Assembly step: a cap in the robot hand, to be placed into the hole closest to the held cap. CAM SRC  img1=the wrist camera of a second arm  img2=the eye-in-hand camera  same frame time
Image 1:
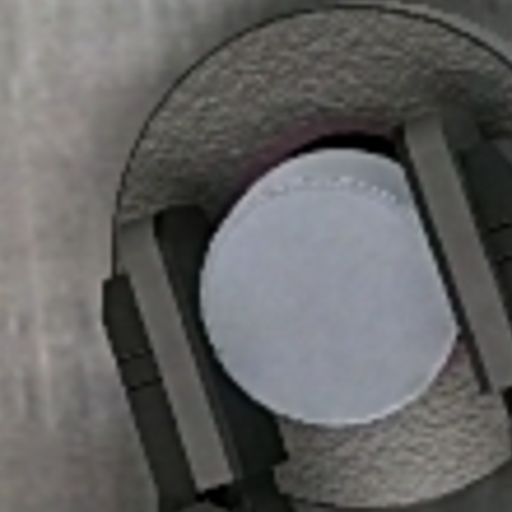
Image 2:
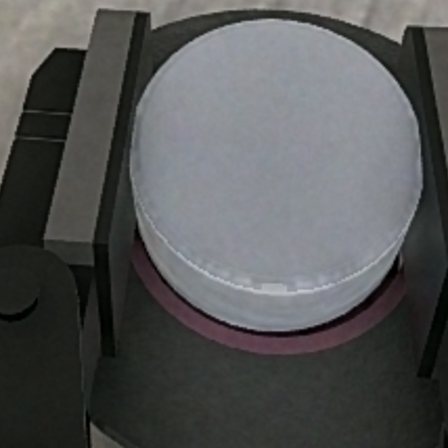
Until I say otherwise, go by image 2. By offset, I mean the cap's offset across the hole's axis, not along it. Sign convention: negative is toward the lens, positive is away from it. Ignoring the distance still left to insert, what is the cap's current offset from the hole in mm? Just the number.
-0.6

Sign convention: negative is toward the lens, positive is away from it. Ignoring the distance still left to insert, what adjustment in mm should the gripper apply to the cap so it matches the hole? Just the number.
0.6

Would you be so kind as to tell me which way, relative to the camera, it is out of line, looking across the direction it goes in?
Toward the camera

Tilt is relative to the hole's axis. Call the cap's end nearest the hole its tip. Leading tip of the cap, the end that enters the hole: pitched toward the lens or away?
Away

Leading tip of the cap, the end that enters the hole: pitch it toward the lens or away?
Toward the lens

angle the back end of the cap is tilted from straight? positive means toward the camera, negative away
+10.2°
